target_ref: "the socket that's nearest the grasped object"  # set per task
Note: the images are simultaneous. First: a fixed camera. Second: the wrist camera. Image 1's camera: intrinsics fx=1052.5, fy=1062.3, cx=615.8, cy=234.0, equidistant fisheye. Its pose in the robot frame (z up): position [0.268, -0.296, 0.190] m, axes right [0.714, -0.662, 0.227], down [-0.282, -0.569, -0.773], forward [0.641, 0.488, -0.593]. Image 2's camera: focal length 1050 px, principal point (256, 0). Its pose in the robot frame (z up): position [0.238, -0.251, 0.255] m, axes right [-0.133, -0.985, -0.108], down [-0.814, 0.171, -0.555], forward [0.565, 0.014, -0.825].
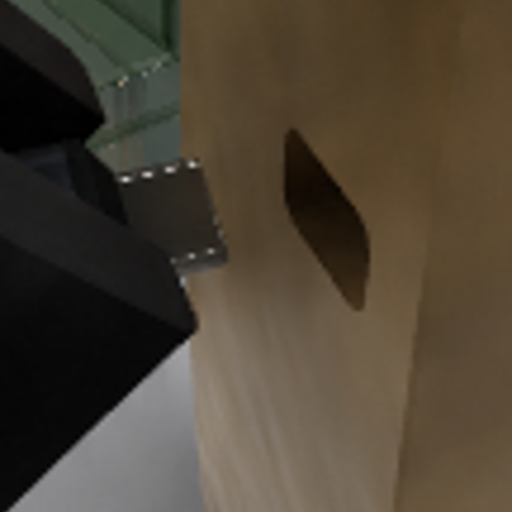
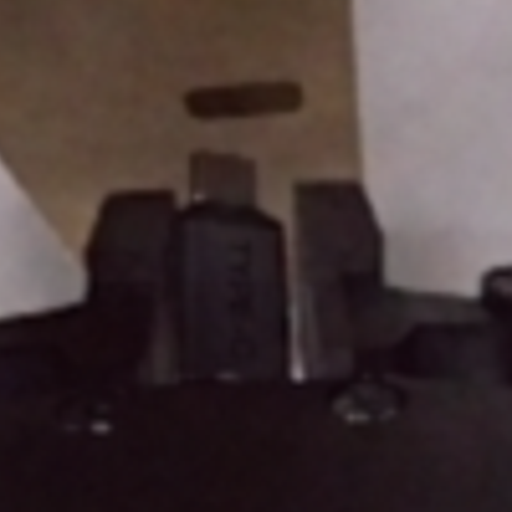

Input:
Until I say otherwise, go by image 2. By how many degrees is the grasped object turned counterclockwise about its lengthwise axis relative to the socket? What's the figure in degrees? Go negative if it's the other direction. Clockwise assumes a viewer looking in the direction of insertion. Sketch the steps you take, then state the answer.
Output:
Across its leading end, its midline runs from (190, 151) to (255, 162)
Matched to the socket, that would run from (188, 160) to (258, 154)
So it's rolled about 32° clockwise
=> -32

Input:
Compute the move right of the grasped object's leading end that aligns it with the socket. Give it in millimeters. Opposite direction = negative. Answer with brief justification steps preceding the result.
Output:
Leading end at (223, 157), socket at (243, 101)
Gap along the axis ≈ 7.7 mm
Pushed straight in, it lands at (221, 99)
Its miss has a component of 22.3 px left
Scale that way ≈ 8.24 px/mm
Offset = 22.3 / 8.24 = 2.7 mm
=> 2.7
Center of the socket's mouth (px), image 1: (322, 217)
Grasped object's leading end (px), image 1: (211, 210)
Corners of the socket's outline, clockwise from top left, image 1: (286, 115), (372, 230), (363, 325), (281, 206)
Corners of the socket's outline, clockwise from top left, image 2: (178, 89), (300, 78), (306, 111), (190, 122)
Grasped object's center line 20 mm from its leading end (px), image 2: (227, 328)
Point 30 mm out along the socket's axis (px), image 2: (254, 351)
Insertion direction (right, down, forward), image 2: [-0.04, -0.83, 0.56]
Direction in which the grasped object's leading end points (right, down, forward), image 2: [-0.04, -0.83, 0.56]
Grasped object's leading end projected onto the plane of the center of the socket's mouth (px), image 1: (308, 187)
